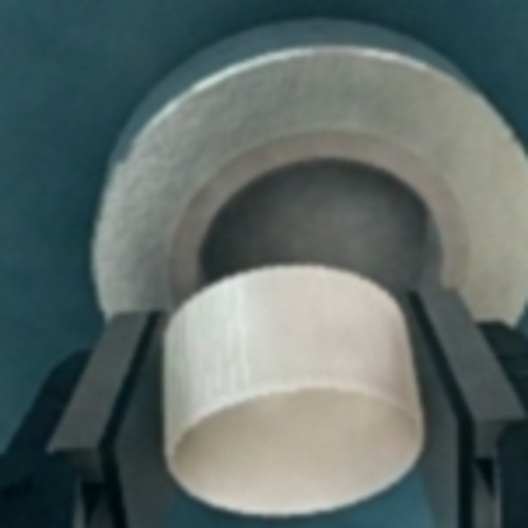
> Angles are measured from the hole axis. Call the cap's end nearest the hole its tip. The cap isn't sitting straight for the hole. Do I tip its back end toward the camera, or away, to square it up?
Toward
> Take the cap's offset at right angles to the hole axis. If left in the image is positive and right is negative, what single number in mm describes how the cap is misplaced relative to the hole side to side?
+6.9 mm
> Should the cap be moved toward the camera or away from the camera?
toward the camera
